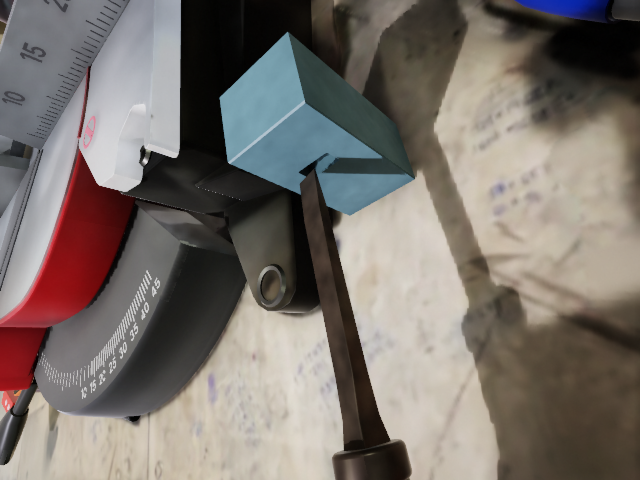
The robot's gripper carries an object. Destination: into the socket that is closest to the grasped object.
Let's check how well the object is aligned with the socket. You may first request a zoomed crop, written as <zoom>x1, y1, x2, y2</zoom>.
<zoom>240, 120, 380, 260</zoom>
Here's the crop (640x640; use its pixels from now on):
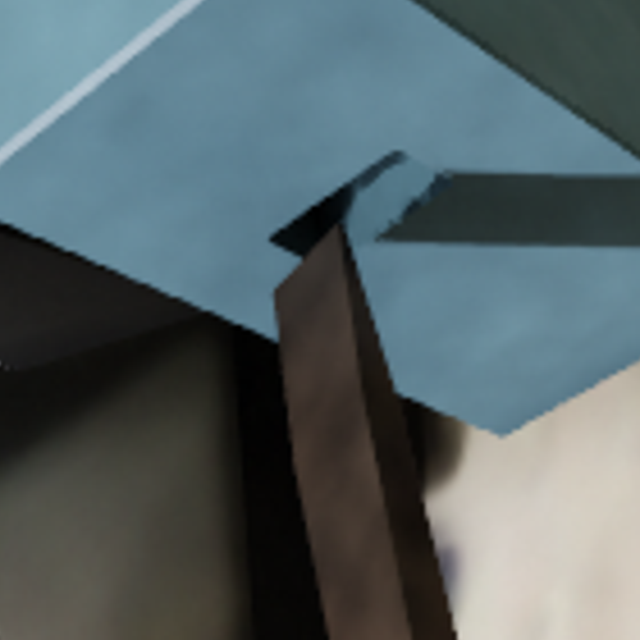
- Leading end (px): (307, 259)
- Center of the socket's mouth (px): (360, 211)
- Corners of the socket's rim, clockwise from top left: (264, 239), (396, 148), (456, 183), (326, 270)
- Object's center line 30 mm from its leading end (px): (383, 600)
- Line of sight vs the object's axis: 57°
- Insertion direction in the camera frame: [-0.20, -0.89, 0.41]
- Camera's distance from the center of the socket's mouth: 15.3 cm
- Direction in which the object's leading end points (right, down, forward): [-0.20, -0.89, 0.40]
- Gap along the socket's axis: 5.3 mm
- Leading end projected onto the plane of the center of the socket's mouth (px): (295, 204)
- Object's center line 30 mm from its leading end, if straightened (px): (383, 598)
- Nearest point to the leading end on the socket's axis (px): (373, 265)

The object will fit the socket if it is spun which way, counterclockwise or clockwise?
clockwise

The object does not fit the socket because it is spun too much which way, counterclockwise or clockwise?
counterclockwise

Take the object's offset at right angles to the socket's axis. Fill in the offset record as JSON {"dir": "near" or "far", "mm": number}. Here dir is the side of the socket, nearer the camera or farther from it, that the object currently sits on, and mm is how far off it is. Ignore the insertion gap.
{"dir": "near", "mm": 3.1}

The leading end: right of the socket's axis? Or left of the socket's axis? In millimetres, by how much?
Left, 5.0 mm
